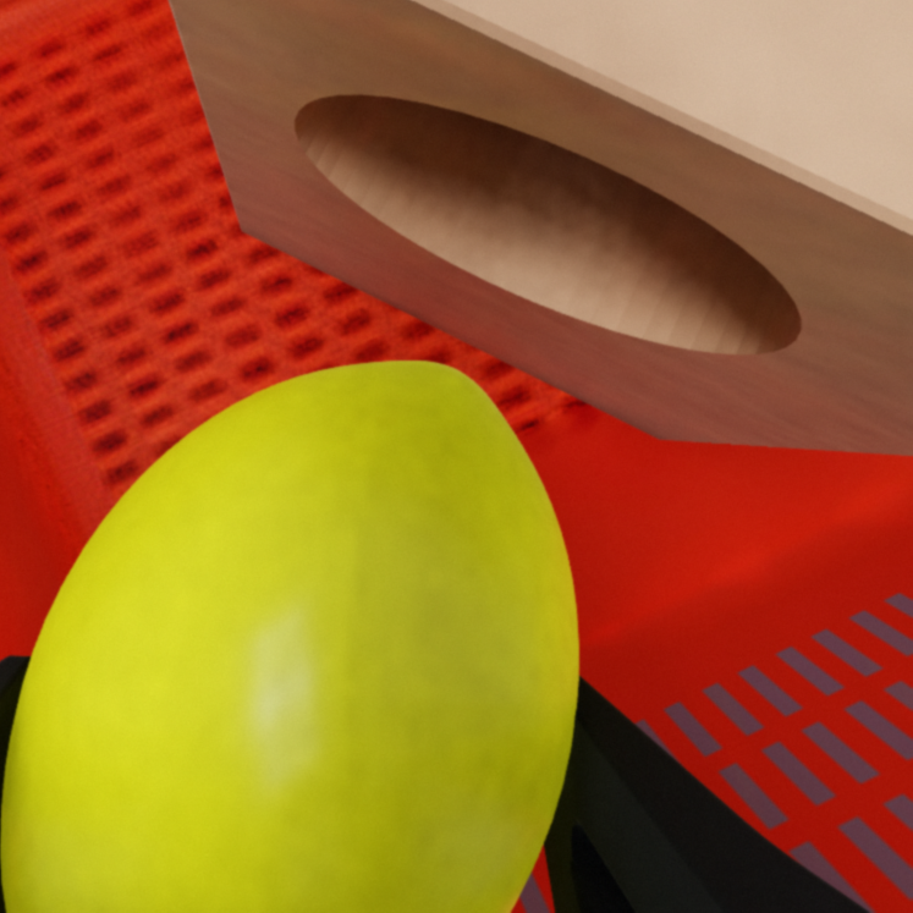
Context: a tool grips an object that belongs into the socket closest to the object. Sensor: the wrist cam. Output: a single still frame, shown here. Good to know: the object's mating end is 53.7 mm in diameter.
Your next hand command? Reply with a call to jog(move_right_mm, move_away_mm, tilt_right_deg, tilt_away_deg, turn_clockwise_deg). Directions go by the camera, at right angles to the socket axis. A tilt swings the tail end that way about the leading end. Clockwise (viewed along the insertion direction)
jog(0.4, 3.7, 0, -6, 0)
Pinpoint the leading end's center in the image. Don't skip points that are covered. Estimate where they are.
(456, 369)
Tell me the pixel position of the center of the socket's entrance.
(524, 236)
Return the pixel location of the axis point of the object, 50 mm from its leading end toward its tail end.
(245, 795)
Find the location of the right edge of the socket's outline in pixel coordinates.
(779, 350)
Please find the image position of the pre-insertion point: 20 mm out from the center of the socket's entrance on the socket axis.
(447, 396)
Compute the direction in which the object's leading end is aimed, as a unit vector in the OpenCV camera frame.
[0.45, -0.89, 0.02]
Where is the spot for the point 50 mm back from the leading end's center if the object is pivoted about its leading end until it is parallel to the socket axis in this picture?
(240, 816)
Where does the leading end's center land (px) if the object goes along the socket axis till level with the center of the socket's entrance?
(525, 227)
